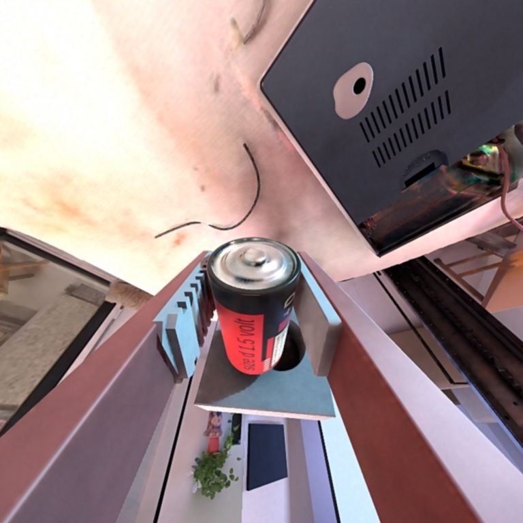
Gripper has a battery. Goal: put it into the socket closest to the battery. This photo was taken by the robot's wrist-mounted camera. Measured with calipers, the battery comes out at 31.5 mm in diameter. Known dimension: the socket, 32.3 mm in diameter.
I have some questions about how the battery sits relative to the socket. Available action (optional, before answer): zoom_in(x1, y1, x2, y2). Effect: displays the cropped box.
zoom_in(170, 250, 380, 460)
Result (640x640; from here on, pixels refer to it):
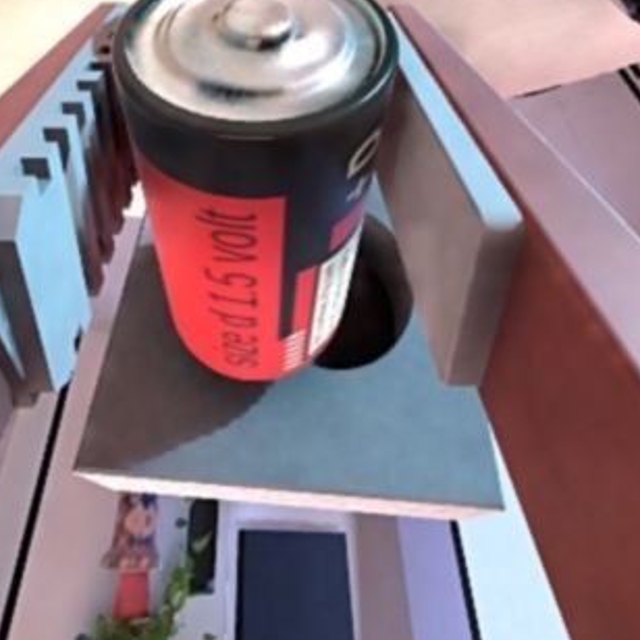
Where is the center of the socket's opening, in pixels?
(332, 275)
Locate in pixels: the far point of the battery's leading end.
(269, 205)
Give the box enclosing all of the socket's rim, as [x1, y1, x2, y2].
[253, 201, 413, 369]
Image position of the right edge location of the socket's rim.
(413, 285)
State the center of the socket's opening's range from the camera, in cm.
11.1 cm
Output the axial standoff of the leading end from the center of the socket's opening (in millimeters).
9.5
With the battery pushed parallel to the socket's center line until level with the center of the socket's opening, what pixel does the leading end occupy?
(259, 299)
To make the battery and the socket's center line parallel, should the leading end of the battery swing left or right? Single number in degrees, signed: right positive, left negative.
0
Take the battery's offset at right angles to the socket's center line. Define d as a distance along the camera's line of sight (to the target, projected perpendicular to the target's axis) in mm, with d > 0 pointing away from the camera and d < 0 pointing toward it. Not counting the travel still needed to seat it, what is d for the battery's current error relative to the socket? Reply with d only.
-6.2
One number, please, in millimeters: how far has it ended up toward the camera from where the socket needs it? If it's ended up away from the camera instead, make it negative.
+6.2 mm
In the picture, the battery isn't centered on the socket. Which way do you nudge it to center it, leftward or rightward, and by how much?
Rightward, 14.1 mm
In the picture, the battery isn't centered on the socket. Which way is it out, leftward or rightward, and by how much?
Leftward, 14.1 mm
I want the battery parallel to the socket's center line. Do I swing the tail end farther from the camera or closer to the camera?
Closer
